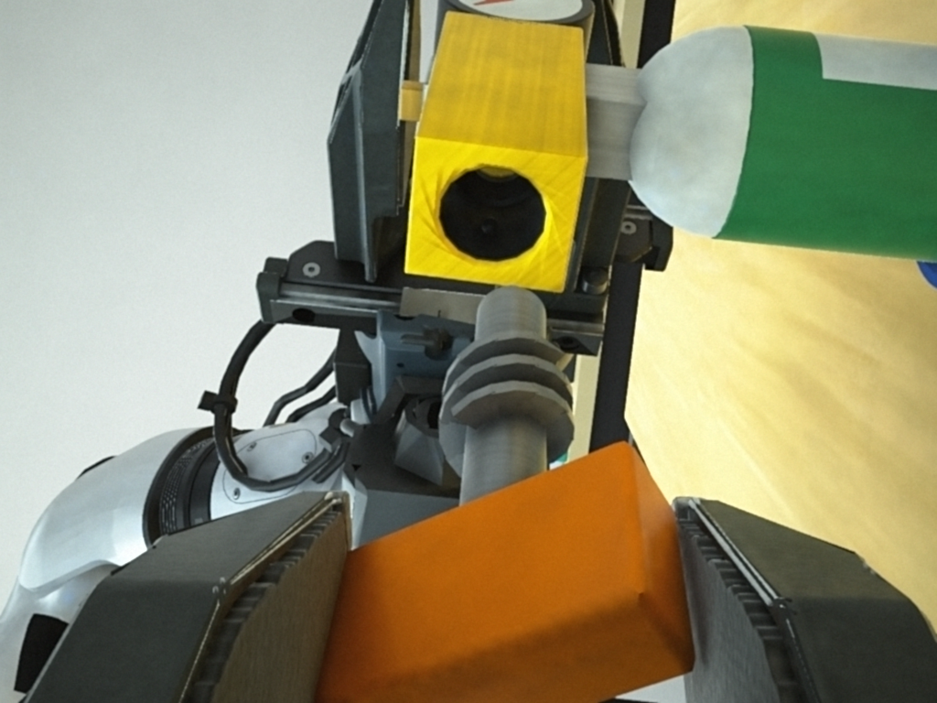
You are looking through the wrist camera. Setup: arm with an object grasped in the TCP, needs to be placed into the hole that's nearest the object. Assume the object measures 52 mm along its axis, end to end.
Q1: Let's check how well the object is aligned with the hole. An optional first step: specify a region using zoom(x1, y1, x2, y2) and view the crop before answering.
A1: zoom(210, 50, 700, 540)
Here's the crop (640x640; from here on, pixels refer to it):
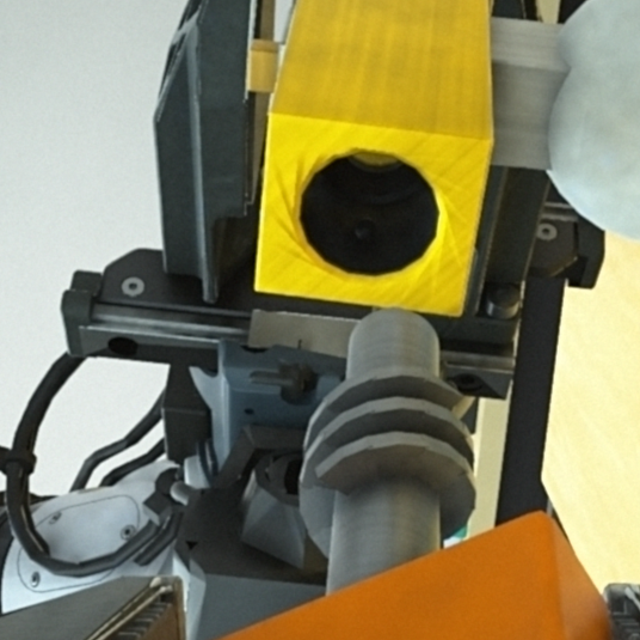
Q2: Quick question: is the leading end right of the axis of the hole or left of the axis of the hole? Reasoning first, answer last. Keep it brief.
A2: Leading end at (395, 318), hole at (367, 218)
Gap along the axis ≈ 18.9 mm
Pushed straight in, it lands at (400, 203)
Its miss has a component of 31.5 px right
Scale that way ≈ 10.91 px/mm
Offset = 31.5 / 10.91 = 2.9 mm
Answer: right
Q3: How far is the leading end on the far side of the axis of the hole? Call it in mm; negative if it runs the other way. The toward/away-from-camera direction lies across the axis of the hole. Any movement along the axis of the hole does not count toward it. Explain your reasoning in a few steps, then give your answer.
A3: Leading end at (395, 318), hole at (367, 218)
Gap along the axis ≈ 18.9 mm
Pushed straight in, it lands at (400, 203)
Its miss has a component of 17.2 px closer to the camera
Scale that way ≈ 9.59 px/mm
Offset = 17.2 / 9.59 = 1.8 mm
Answer: -1.8
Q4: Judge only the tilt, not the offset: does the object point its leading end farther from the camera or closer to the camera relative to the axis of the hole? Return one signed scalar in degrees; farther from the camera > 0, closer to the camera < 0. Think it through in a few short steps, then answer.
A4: If it were straight, the object would be seen about 34° from end-on
It's seen about 31° from end-on
Its back end leans 34 - 31 = 3° closer to the camera, so its leading end points farther from the camera
Answer: 3
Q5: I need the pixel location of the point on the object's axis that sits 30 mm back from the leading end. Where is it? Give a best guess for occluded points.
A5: (384, 562)
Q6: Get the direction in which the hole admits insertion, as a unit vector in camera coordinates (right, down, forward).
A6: [0.06, -0.60, 0.80]
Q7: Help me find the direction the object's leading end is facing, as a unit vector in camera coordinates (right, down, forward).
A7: [0.06, -0.56, 0.83]
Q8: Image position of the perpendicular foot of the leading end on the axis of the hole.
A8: (358, 334)
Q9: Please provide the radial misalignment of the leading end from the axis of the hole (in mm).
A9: 3.4 mm
